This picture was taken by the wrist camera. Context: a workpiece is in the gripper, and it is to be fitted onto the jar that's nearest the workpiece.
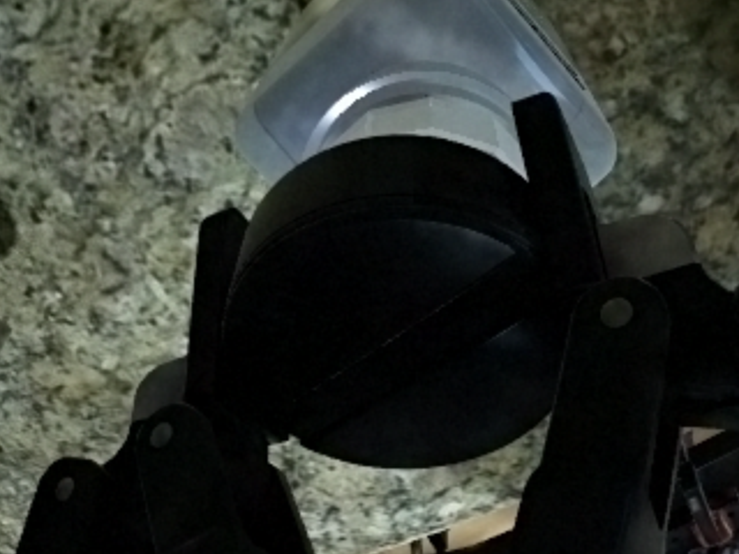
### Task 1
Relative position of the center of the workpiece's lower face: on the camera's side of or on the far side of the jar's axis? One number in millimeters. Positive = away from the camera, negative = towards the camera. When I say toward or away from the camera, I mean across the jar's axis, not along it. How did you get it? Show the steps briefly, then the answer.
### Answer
Leading end at x=402, y=274, jar at x=426, y=246
Gap along the axis ≈ 17.5 mm
Pushed straight on, it lands at x=405, y=223
Its miss has a component of 22.1 px towards the camera
Scale that way ≈ 4.73 px/mm
Offset = 22.1 / 4.73 = 4.7 mm
So: -4.7
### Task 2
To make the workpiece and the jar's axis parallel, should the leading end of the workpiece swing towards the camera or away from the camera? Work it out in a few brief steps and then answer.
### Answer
If it were straight, the workpiece would be seen about 32° from end-on
It's seen about 39° from end-on
Its rear end leans 39 - 32 = 7° away from the camera, so its leading end points towards the camera
So: away
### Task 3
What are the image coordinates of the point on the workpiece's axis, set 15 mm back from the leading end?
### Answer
x=401, y=337
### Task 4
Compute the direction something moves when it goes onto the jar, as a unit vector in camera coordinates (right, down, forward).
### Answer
[0.14, -0.51, 0.85]
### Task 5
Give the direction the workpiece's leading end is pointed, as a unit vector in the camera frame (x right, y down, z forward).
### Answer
[0.10, -0.61, 0.78]
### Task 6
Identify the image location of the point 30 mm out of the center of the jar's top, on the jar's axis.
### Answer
x=424, y=344
